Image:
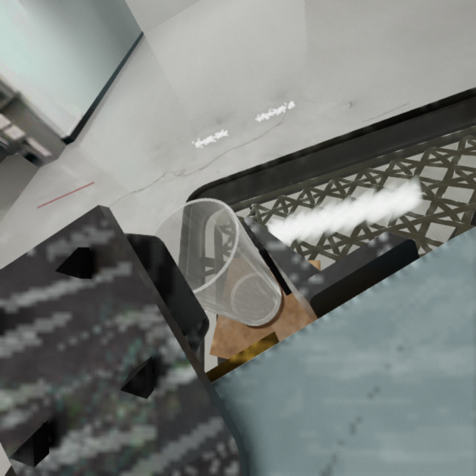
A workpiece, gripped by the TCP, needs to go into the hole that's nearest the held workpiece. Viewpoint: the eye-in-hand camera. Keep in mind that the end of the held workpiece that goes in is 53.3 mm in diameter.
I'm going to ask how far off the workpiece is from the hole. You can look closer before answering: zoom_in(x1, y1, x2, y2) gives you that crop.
zoom_in(110, 150, 300, 340)
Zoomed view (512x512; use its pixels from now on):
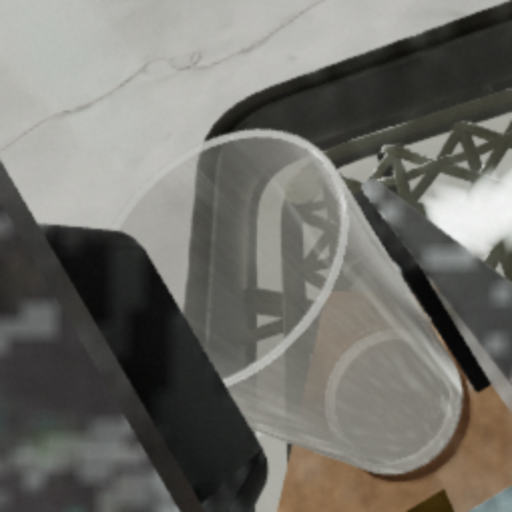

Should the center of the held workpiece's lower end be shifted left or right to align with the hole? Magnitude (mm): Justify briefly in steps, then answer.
Leading end at (392, 398), hole at (398, 405)
Gap along the axis ≈ 8.8 mm
Pushed straight in, it lands at (398, 405)
Its miss has a component of 0.0 px right
Scale that way ≈ 2.55 px/mm
Offset = 0.0 / 2.55 = 0.0 mm
=> 0.0 mm

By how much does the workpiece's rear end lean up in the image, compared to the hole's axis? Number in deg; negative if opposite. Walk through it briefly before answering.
Leading end at (392, 398)
50 mm back along its center line: (343, 357)
If it were straight, that would be at (346, 351)
The difference has a component of 6.0 px down in the image
At about 3.2 px/mm, that's 6.0 / 3.2 = 1.9 mm
Its rear end leans asin(1.9 / 50) = 2° that way, so its leading end points up in the image
=> -2

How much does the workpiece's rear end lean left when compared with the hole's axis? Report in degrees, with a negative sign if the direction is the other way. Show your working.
Leading end at (392, 398)
50 mm back along its center line: (343, 357)
If it were straight, that would be at (346, 351)
The difference has a component of 2.9 px left
At about 3.18 px/mm, that's 2.9 / 3.18 = 0.9 mm
Its rear end leans asin(0.9 / 50) = 1° that way, so its leading end points right
=> 1
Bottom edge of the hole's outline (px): (402, 482)
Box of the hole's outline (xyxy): [332, 338, 470, 482]
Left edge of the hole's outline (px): (332, 412)
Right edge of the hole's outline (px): (470, 398)
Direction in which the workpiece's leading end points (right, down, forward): [0.36, 0.47, 0.80]
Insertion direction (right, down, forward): [0.34, 0.51, 0.79]
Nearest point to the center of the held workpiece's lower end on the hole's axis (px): (392, 399)
